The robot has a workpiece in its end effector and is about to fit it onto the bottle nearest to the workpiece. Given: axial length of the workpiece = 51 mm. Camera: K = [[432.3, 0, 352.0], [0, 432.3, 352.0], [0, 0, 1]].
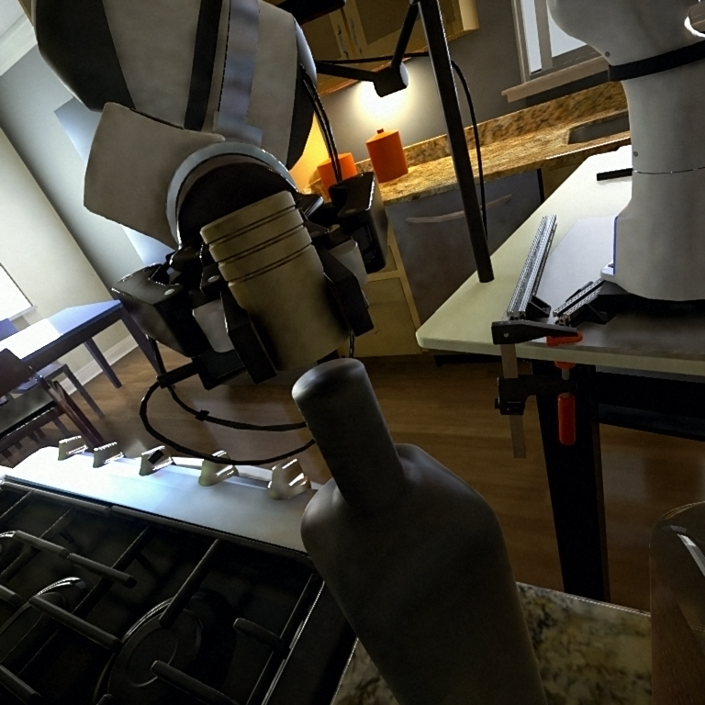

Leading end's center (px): (311, 348)
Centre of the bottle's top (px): (328, 380)
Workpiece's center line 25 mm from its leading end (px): (280, 284)
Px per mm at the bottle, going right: 2.7
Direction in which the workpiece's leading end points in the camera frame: [0.39, 0.86, 0.34]
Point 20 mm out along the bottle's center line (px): (307, 334)
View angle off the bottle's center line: 60°
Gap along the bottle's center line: 14.7 mm
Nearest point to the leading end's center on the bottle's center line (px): (313, 347)
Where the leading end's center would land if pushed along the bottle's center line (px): (326, 381)
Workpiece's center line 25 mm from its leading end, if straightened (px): (283, 285)

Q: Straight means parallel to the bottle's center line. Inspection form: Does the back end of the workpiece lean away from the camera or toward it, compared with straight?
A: The back end leans 8° away from the camera.

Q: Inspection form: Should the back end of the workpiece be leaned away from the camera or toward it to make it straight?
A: The back end should be leaned 8° toward the camera.

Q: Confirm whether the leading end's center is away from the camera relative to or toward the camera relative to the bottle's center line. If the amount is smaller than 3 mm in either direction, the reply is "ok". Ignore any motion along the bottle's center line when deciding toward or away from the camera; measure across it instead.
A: ok

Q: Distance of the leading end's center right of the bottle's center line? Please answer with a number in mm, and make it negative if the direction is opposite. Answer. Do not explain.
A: -0.8

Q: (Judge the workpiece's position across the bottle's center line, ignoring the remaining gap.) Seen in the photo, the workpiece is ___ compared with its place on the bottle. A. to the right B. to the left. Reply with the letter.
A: B

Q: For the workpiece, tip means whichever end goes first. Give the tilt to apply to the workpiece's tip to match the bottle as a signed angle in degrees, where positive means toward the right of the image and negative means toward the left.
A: -2°

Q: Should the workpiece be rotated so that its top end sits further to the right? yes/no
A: yes
